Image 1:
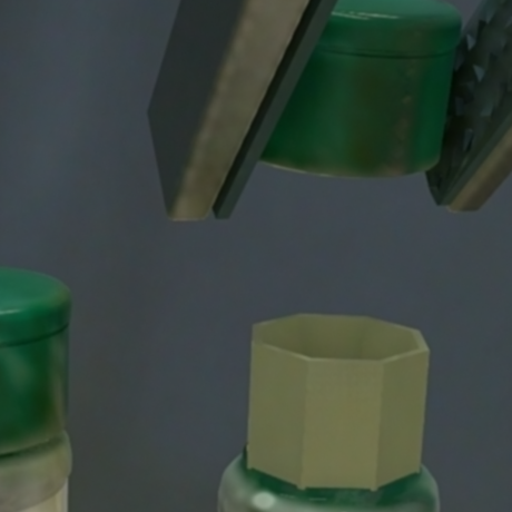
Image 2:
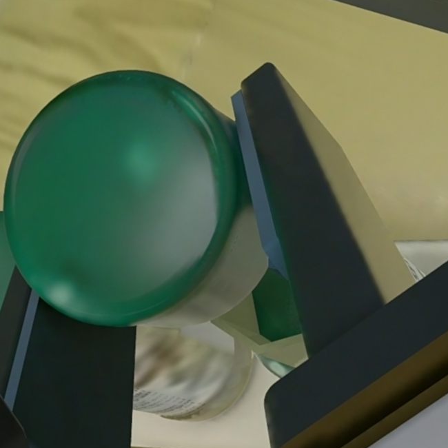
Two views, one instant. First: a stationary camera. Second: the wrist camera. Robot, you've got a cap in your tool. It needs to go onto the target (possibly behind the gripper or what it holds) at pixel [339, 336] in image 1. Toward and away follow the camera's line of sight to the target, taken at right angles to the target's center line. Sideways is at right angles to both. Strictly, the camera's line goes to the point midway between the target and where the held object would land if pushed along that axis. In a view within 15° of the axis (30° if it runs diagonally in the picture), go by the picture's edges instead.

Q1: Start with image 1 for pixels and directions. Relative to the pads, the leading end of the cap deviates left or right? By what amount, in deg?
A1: 1° left

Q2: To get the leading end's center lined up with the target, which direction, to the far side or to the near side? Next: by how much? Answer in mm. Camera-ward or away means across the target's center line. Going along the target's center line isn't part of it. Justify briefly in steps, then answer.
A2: Image 1: leading end at [327, 145], target at [339, 336]
Image 2: leading end at [177, 215], target at [272, 272]
Let g be the gap along the axis, d the offset away from image 1's camera, and s the offset to the right in image 1
s ≈ -3.4 mm
In image 1 it looks 29.1 mm out along the axis: 0.96 g + 0.27 d = 29.1
In image 2 it looks -0.7 mm across the axis (down is positive): -0.79 d - 0.62 s = -0.7
Solving: g = 29.3 mm, d = 3.6 mm
Answer: 3.6 mm to the near side

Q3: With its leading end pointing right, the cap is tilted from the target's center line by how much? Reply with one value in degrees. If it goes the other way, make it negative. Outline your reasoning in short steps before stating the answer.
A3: Leading end at [327, 145]
20 mm back along its center line: [343, 14]
If it were straight, that would be at [334, 12]
The difference has a component of 8.4 px right
At about 6.74 px/mm, that's 8.4 / 6.74 = 1.2 mm
Its back end leans asin(1.2 / 20) = 3° that way, so its leading end points left
Answer: -3

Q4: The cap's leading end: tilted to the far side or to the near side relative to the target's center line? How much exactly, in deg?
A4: 8° to the far side
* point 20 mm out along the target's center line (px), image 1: [346, 210]
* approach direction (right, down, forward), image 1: [-0.06, 0.97, 0.24]
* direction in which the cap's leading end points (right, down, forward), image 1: [-0.13, 0.92, 0.37]
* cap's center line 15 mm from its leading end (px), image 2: [135, 201]
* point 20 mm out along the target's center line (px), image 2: [224, 246]
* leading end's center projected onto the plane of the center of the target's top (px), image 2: [252, 257]
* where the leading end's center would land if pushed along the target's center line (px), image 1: [318, 329]

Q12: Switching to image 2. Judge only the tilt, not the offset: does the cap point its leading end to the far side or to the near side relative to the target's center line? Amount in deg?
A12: 8° to the far side
